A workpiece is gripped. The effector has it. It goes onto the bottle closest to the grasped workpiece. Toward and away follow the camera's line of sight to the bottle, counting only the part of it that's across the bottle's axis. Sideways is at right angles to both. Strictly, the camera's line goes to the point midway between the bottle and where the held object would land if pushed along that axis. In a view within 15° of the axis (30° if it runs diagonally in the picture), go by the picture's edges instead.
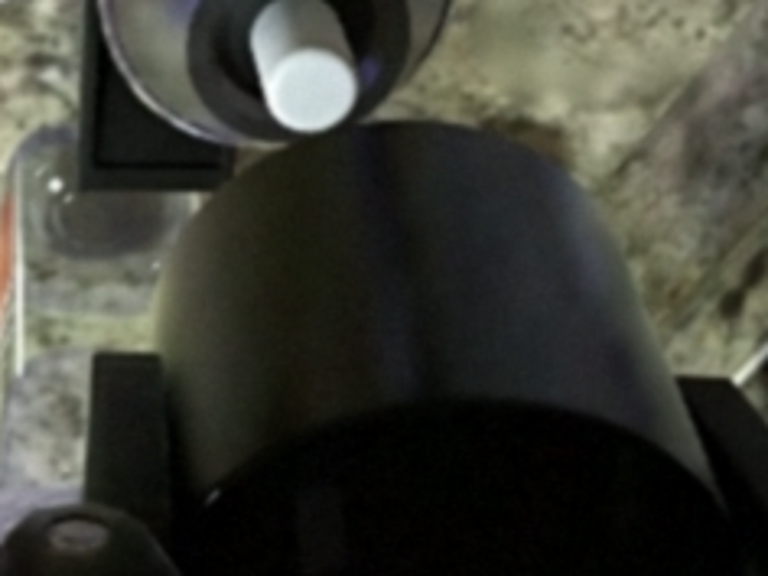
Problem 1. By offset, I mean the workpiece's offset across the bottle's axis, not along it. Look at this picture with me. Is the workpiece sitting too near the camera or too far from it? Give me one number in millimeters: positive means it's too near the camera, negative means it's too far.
-8 mm
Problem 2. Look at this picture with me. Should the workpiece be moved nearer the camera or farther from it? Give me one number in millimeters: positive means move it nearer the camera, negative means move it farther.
+8 mm
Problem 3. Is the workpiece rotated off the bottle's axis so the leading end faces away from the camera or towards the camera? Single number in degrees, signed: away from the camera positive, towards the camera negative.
2
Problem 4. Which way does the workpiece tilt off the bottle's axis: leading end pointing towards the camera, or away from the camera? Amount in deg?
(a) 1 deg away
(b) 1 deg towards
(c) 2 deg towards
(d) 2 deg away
d
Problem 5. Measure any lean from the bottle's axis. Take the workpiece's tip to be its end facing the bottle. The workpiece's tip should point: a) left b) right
a
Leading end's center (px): (385, 330)
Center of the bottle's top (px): (313, 93)
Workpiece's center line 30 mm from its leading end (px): (417, 511)
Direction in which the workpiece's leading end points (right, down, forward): [0.06, -0.59, 0.80]
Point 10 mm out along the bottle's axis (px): (325, 132)
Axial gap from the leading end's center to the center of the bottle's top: 41 mm
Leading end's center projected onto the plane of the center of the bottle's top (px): (327, 146)
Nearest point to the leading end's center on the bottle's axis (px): (370, 272)
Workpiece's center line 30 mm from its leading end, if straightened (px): (444, 514)
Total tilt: 5 deg
